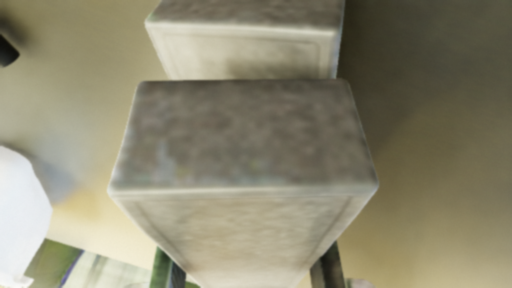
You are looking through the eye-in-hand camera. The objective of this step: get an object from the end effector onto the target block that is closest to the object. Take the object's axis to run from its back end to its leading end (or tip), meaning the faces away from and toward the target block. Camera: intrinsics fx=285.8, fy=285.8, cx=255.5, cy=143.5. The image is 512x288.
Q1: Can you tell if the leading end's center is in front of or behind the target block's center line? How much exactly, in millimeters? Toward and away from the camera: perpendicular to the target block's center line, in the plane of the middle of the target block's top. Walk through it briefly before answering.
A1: Leading end at (247, 190), target block at (258, 163)
Gap along the axis ≈ 9.9 mm
Pushed straight on, it lands at (252, 170)
Its miss has a component of 8.1 px away from the viewer
Scale that way ≈ 1.12 px/mm
Offset = 8.1 / 1.12 = 7.2 mm
Answer: 7.2 mm behind

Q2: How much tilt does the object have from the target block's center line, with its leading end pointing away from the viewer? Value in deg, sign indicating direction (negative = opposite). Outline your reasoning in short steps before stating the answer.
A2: If it were straight, the object would be seen about 67° from end-on
It's seen about 65° from end-on
Its back end leans 67 - 65 = 2° toward the viewer, so its leading end points away from the viewer
Answer: 2

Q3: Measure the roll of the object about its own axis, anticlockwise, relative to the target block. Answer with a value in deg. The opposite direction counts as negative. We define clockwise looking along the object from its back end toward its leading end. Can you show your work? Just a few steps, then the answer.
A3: Across its leading end, its midline runs from (187, 192) to (306, 189)
Matched to the target block, that would run from (188, 194) to (307, 186)
So it's rolled about 7° clockwise
Answer: -7

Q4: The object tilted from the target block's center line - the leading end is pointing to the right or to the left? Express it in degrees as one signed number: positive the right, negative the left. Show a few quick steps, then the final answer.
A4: Leading end at (247, 190)
20 mm back along its center line: (247, 239)
If it were straight, that would be at (233, 237)
The difference has a component of 13.9 px to the right
At about 2.64 px/mm, that's 13.9 / 2.64 = 5.3 mm
Its back end leans asin(5.3 / 20) = 15° that way, so its leading end points to the left
Answer: -15
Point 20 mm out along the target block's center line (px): (246, 208)
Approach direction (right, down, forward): [0.24, -0.81, 0.54]
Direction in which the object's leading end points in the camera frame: [-0.03, -0.83, 0.56]
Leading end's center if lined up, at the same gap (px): (252, 184)
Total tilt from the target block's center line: 15 degrees
